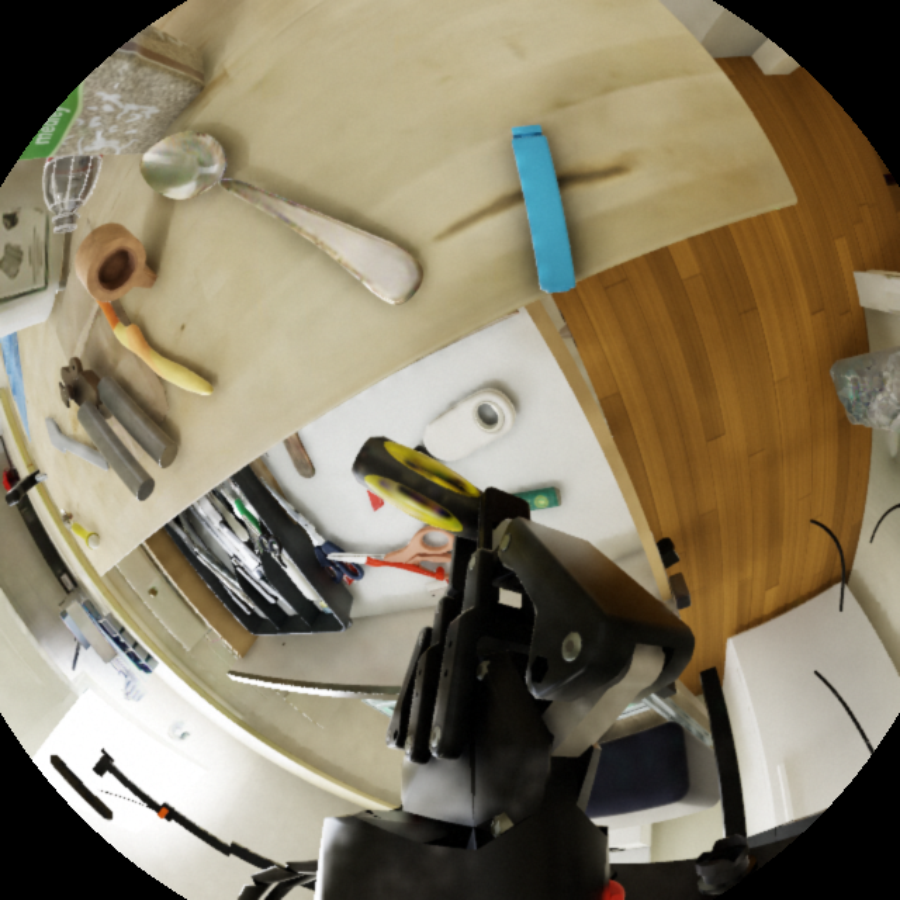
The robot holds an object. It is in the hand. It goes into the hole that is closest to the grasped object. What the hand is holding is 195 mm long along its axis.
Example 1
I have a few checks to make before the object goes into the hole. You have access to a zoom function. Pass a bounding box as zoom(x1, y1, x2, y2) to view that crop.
zoom(30, 100, 550, 620)
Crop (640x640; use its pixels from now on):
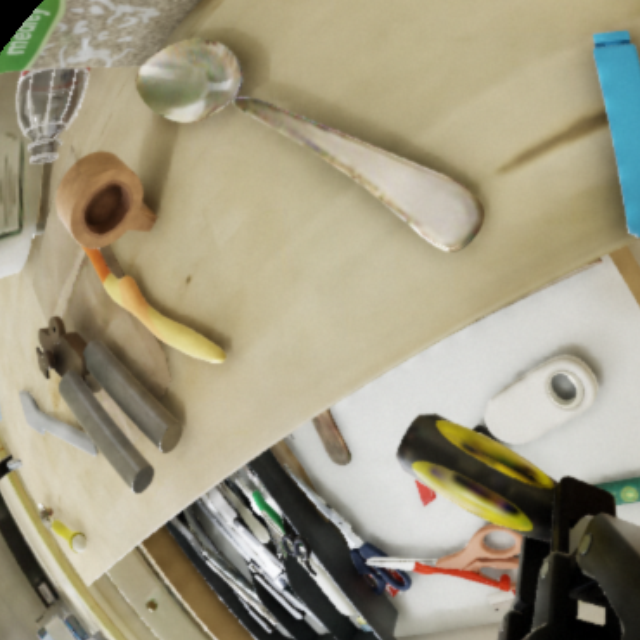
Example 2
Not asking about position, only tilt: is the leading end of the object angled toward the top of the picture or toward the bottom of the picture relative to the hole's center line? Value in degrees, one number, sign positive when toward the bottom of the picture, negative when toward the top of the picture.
9
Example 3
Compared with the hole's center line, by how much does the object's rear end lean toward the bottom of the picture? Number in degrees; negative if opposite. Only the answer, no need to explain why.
-9
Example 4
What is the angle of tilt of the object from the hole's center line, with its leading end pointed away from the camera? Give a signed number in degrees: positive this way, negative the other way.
6
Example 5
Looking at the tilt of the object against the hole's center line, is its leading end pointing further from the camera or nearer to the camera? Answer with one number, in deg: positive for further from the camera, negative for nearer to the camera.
6
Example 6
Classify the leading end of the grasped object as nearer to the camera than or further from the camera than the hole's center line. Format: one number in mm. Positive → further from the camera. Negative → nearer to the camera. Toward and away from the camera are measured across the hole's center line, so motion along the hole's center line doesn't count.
16
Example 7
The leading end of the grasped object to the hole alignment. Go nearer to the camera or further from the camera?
nearer
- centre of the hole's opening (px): (107, 209)
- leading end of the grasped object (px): (406, 434)
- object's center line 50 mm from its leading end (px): (528, 501)
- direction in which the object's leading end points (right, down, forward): [-0.88, -0.48, -0.02]
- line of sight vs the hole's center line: 36°
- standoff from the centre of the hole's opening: 180 mm
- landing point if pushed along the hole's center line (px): (143, 202)
